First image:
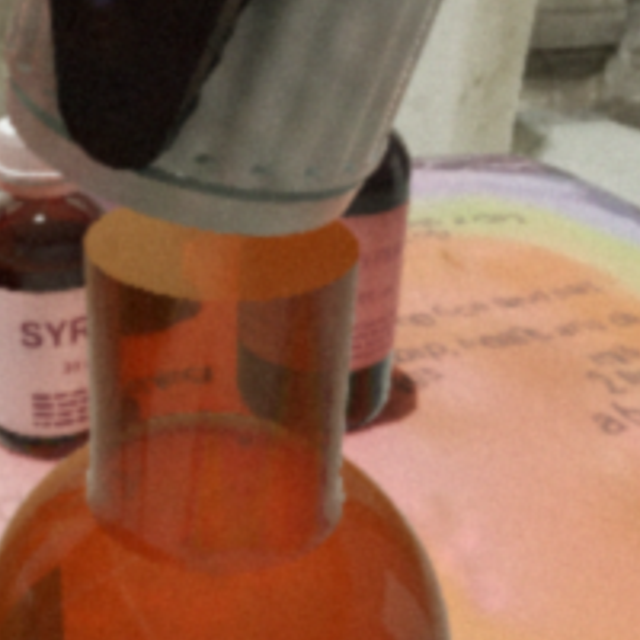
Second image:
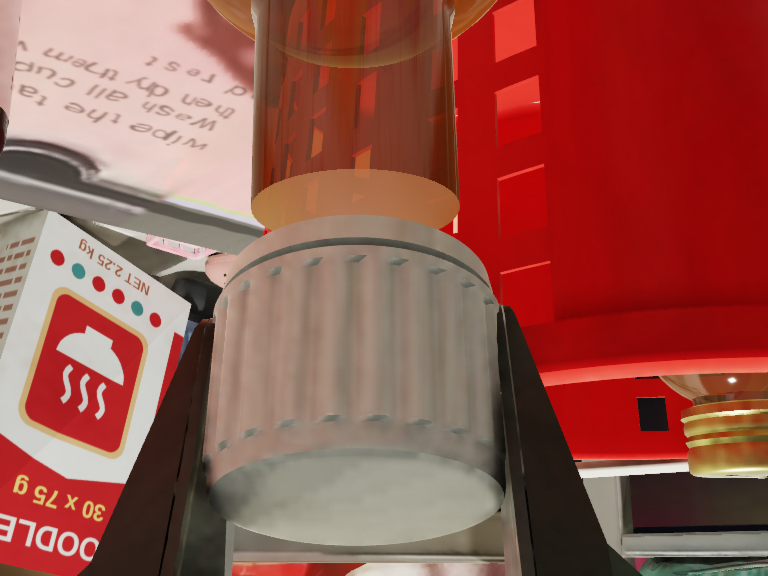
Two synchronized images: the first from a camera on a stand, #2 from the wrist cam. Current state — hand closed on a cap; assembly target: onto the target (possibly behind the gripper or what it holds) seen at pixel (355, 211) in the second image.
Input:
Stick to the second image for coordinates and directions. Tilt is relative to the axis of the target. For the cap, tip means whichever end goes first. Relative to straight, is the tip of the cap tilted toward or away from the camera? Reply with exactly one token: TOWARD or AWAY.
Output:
AWAY
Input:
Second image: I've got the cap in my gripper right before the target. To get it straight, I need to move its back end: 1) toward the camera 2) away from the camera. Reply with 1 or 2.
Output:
2
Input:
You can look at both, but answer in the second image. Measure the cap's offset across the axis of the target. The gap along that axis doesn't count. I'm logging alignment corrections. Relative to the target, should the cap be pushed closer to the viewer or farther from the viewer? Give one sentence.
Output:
It should be pushed closer to the viewer.
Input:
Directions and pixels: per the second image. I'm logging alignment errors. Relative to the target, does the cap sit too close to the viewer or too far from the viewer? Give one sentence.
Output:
It sits too far from the viewer.
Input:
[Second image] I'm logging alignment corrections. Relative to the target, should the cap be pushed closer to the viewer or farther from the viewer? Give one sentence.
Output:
It should be pushed closer to the viewer.
